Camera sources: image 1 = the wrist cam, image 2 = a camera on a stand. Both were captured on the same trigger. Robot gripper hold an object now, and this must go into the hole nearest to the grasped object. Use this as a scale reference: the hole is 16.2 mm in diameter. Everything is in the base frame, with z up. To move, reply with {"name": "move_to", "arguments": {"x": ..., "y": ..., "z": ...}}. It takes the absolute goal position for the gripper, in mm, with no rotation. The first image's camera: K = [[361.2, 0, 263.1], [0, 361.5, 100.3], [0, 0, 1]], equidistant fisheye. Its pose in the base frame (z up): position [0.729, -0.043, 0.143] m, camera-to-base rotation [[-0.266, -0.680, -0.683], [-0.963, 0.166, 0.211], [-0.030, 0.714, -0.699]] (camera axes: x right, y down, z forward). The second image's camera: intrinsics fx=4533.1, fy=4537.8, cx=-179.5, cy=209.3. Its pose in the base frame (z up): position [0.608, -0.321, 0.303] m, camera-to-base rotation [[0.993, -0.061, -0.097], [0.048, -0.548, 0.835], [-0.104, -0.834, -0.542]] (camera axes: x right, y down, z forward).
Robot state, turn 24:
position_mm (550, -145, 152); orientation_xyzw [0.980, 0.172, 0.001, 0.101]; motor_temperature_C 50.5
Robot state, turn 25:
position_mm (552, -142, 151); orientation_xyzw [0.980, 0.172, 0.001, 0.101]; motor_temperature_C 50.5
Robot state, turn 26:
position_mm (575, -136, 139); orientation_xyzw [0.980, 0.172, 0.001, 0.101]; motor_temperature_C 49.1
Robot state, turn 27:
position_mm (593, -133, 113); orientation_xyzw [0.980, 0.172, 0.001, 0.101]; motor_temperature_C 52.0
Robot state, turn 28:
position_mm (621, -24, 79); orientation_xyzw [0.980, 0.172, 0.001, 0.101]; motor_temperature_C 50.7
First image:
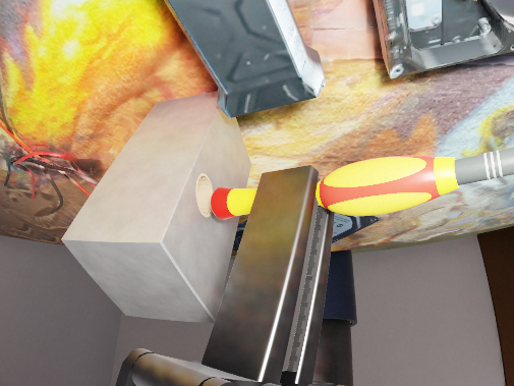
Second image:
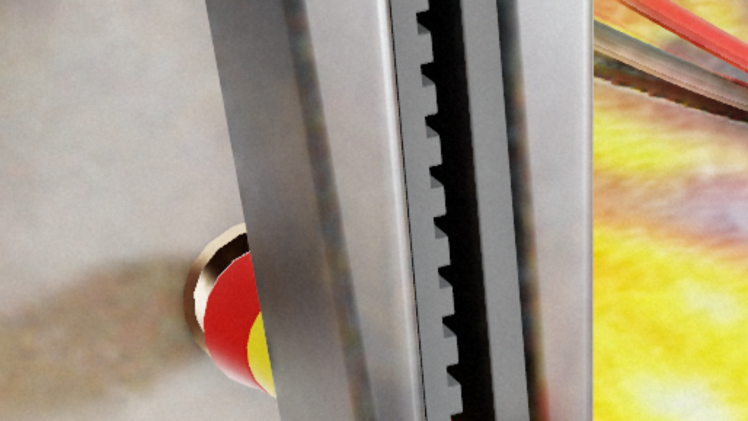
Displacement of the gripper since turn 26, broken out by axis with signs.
(46, 112, -60)

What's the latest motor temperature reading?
50.7 C

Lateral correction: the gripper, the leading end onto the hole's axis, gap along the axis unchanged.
{"name": "move_to", "arguments": {"x": 623, "y": -24, "z": 76}}
